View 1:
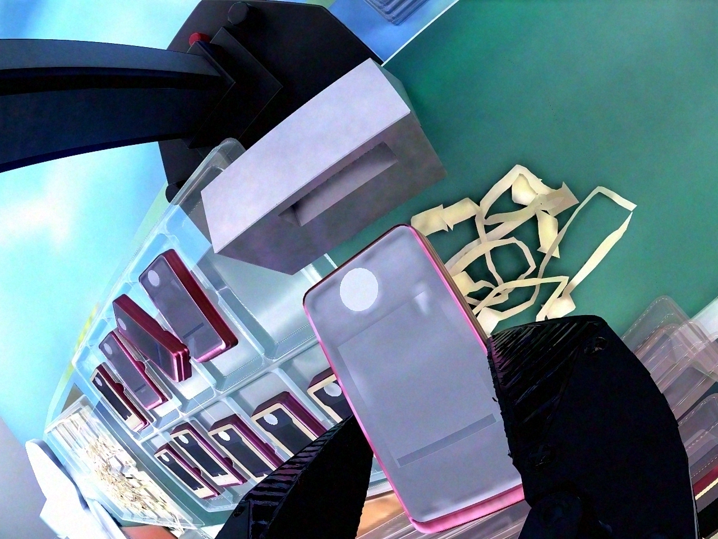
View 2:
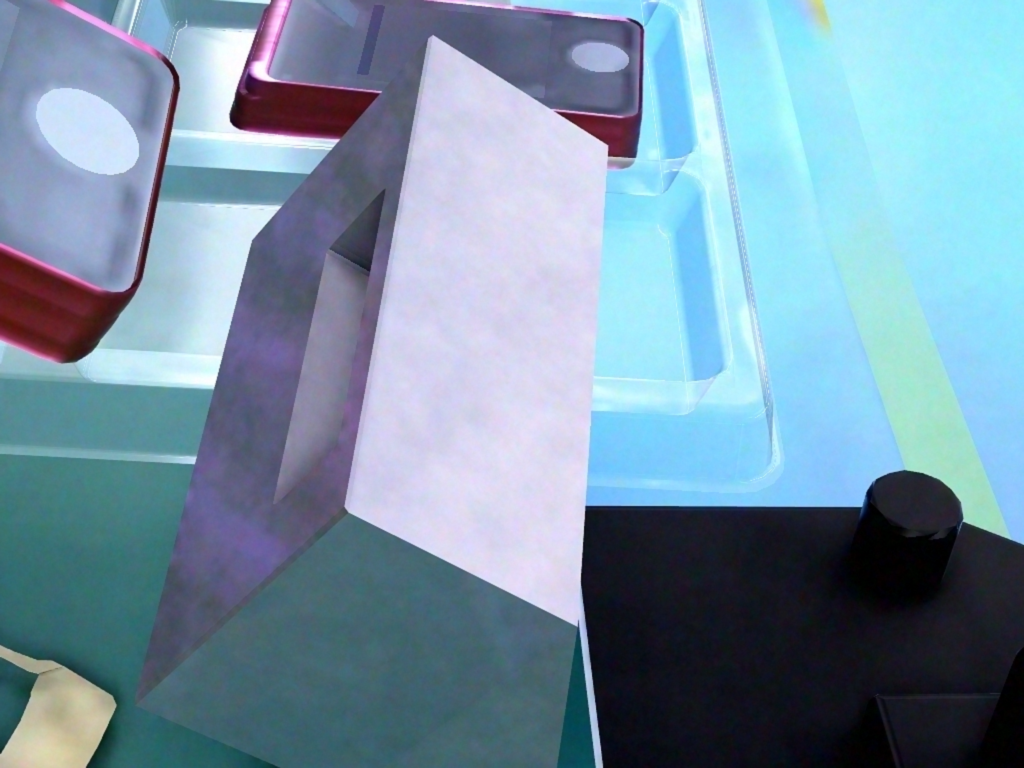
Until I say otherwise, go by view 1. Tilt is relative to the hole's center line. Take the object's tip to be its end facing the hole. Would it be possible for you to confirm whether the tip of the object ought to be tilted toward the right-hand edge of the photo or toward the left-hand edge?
It ought to be tilted toward the right-hand edge.
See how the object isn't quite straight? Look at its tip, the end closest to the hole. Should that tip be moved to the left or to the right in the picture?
Right
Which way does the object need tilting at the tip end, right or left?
Right
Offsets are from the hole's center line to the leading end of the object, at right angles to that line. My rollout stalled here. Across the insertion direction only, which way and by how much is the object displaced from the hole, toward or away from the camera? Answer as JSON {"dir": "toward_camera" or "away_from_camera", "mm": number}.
{"dir": "away_from_camera", "mm": 4.0}
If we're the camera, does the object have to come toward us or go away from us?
toward us
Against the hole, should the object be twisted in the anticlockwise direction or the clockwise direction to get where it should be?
clockwise
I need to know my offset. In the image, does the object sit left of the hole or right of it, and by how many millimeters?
Left of it, 5.2 mm
